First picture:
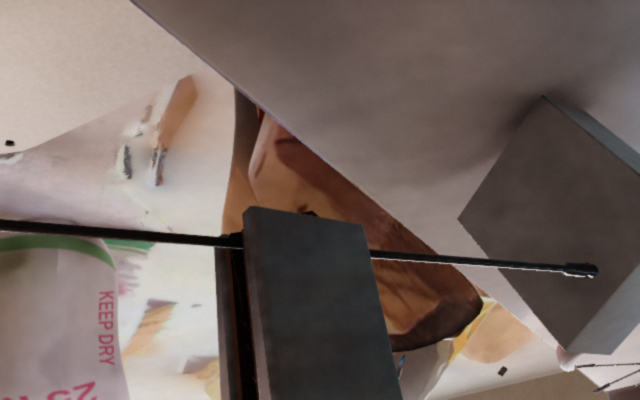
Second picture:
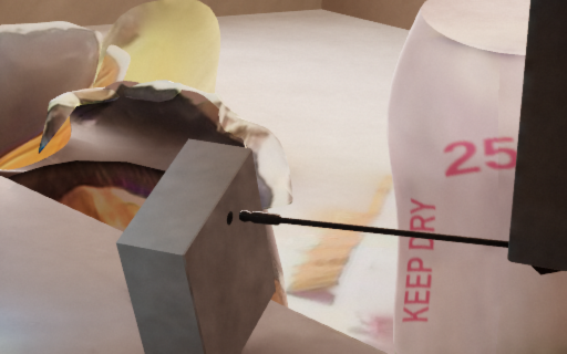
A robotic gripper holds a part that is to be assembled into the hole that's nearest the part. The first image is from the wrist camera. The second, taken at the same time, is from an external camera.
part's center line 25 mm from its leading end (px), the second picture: [312, 223]
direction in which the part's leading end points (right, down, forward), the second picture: [-0.93, -0.09, 0.36]
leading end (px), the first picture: [594, 270]
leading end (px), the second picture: [239, 215]
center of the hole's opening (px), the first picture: [586, 270]
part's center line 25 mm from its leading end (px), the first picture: [538, 266]
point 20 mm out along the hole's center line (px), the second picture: [286, 228]
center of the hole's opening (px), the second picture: [229, 218]
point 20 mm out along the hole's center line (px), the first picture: [543, 262]
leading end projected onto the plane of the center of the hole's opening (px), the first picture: [607, 273]
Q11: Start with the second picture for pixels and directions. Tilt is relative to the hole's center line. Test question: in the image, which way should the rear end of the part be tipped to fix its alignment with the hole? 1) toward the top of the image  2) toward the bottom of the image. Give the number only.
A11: 2
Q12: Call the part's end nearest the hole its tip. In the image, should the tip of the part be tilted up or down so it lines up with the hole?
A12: up
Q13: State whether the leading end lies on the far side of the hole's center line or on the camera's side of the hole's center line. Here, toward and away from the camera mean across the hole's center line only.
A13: camera's side
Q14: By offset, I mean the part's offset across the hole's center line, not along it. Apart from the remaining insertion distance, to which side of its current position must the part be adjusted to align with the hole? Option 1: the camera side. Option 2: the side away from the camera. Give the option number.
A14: 2
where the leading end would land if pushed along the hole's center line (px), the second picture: [222, 212]
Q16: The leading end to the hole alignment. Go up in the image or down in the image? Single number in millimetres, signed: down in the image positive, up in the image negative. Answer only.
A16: +1.4
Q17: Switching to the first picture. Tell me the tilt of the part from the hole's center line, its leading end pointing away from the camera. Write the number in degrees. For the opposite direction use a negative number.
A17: +0.7
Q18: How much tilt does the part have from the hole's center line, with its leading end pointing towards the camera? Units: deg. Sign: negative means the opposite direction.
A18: -0.7
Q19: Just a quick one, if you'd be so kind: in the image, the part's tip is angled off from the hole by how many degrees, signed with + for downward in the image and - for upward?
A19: -3.4°
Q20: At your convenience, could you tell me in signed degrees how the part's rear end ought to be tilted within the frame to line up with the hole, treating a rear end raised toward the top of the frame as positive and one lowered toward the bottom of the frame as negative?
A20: +3.4°
